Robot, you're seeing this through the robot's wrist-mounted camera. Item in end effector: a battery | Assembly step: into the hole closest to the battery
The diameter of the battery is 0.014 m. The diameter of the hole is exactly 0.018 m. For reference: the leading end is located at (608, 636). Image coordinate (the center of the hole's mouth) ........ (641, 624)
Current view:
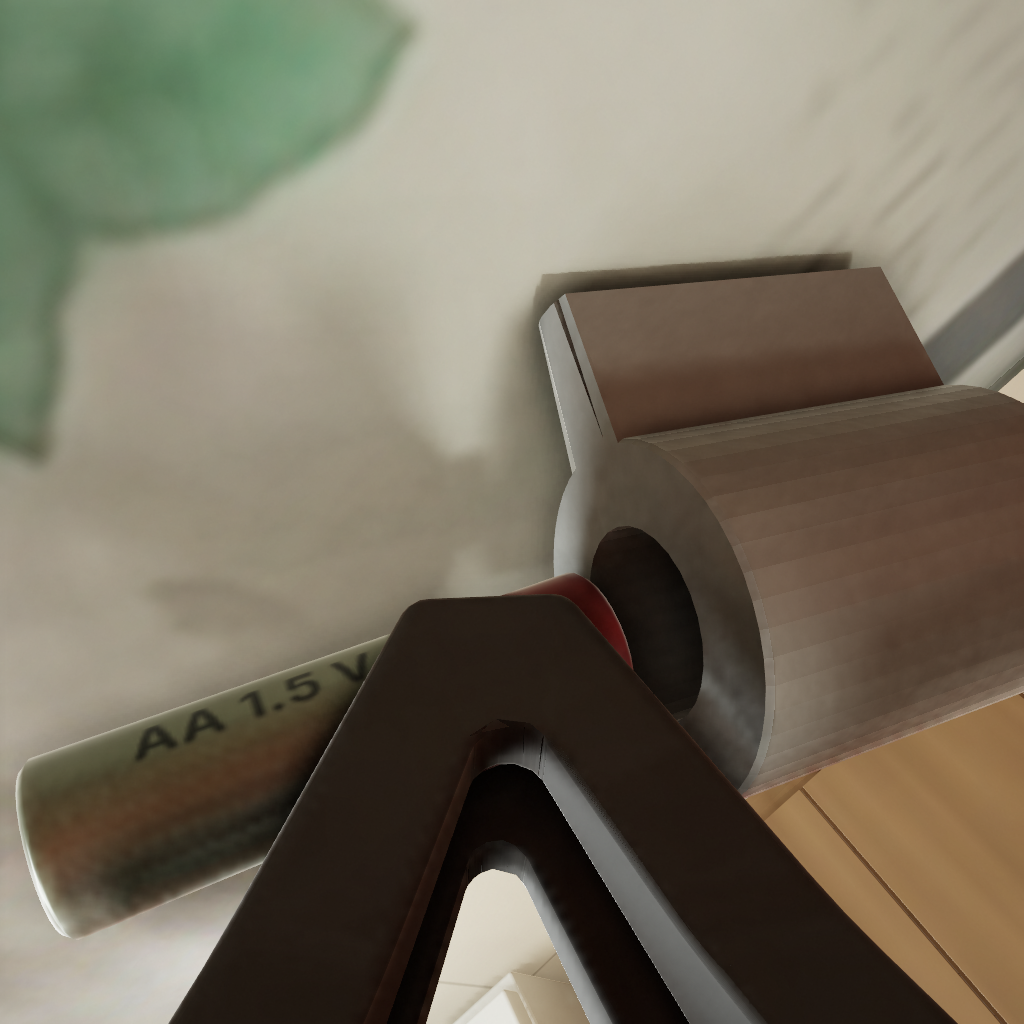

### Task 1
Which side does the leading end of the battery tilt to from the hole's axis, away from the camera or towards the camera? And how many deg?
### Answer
towards, 5°

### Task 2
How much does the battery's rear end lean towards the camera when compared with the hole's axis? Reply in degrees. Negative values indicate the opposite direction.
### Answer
-5

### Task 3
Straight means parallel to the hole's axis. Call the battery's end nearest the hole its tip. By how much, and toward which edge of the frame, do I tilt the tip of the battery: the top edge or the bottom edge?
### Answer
5° toward the bottom edge

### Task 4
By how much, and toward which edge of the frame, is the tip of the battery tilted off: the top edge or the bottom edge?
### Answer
5° toward the top edge

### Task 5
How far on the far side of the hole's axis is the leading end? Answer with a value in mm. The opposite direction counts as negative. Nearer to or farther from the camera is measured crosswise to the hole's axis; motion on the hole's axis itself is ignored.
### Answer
5.6
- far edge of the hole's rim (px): (596, 636)
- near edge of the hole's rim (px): (695, 609)
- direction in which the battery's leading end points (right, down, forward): [0.90, -0.28, 0.34]

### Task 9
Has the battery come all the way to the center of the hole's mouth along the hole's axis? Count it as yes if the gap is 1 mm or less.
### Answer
yes
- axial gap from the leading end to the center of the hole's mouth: 0.6 mm
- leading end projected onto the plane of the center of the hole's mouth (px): (613, 635)
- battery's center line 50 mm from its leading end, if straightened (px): (22, 794)
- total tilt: 7°
